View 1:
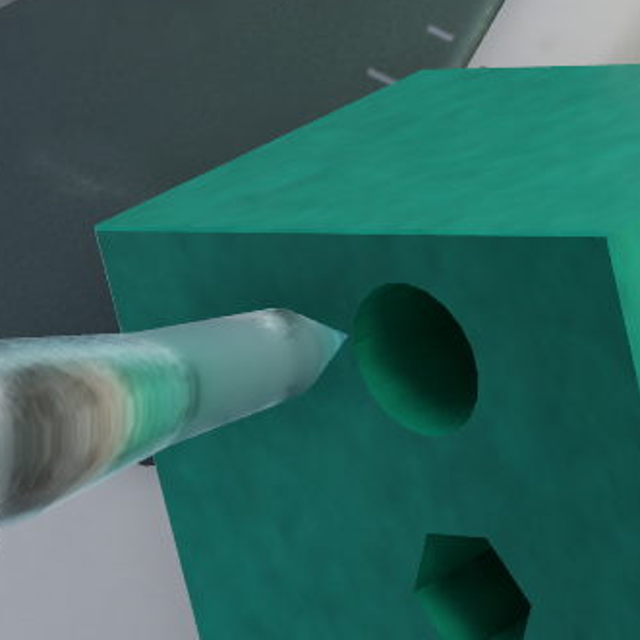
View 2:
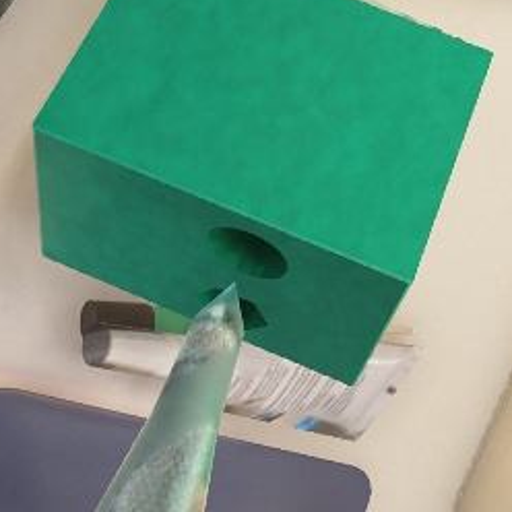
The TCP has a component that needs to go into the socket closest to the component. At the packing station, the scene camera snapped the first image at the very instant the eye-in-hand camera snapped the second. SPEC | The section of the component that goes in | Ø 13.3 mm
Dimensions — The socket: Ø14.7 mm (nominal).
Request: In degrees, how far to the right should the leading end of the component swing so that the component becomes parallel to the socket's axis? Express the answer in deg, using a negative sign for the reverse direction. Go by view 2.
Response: 4
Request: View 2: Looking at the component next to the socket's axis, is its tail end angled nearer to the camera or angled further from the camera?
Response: Nearer
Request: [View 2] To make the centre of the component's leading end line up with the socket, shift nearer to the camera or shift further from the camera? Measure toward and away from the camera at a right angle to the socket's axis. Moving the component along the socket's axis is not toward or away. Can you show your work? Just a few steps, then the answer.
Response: View 2: leading end at (235, 281), socket at (246, 253)
View 1: leading end at (348, 335), socket at (415, 360)
Let g be the gap along the axis, d the offset away from view 2's camera, and s the offset to the right in view 2
s ≈ 0.2 mm
In view 2 it looks 4.7 mm out along the axis: 0.9 g + 0.45 d = 4.7
In view 1 it looks -4.8 mm across the axis (down is positive): 0.9 d + 0.44 s = -4.8
Solving: g = 7.9 mm, d = -5.4 mm
Final answer: Further
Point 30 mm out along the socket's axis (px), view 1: (188, 484)
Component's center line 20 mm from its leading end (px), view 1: (200, 376)
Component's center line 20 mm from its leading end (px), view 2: (197, 386)
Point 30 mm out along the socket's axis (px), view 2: (173, 414)
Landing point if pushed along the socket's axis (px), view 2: (253, 240)
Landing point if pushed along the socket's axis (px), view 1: (406, 304)
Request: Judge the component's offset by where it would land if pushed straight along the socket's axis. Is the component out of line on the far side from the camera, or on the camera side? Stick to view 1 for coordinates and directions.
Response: On the camera side, 2.5 mm.
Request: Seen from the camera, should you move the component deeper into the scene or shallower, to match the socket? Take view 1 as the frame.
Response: Deeper
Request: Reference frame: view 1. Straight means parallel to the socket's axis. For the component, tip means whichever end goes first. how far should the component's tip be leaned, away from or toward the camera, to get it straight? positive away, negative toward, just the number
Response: -8°
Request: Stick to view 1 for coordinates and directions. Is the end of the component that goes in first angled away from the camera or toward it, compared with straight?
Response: away
